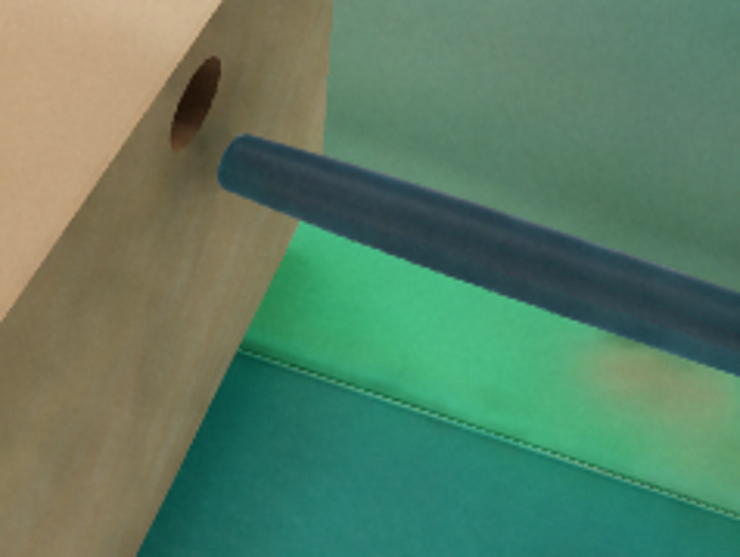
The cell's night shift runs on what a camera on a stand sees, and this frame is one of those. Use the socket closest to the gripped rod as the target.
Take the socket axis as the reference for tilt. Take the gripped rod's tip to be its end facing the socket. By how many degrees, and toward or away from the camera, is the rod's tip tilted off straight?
2 degrees, toward the camera.

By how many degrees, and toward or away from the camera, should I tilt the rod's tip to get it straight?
2 degrees, away from the camera.

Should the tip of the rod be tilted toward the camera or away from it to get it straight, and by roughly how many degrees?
Away from the camera, 2°

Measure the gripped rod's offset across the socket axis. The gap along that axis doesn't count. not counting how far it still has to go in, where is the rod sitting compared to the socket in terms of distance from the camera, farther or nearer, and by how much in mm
farther, 5 mm

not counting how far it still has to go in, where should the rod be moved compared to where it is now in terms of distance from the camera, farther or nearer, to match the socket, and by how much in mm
nearer, 5 mm

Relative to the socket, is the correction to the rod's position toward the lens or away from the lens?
Toward the lens

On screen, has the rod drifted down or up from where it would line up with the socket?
Down

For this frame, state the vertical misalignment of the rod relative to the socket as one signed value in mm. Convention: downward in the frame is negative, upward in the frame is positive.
-3 mm

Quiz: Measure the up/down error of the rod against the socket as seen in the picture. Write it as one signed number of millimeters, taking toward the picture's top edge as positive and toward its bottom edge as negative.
-3 mm
